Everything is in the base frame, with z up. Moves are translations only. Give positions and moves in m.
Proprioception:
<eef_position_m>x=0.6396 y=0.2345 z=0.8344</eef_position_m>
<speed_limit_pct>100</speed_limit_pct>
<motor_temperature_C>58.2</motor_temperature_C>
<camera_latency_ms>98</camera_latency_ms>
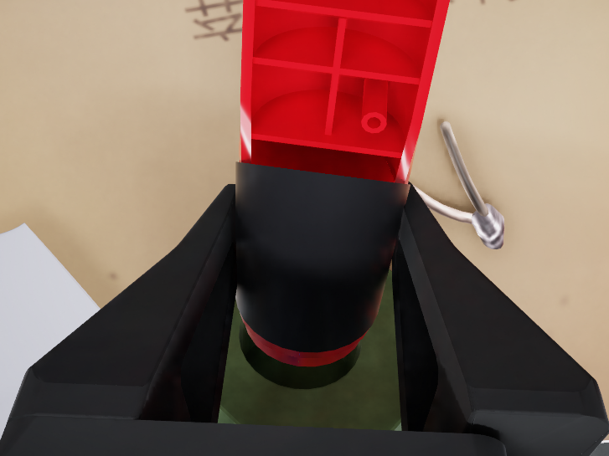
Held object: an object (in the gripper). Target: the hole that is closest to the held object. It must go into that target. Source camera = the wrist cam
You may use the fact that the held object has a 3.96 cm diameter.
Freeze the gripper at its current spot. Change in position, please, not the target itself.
x=0.0000 y=0.0000 z=0.0000
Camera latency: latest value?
98 ms
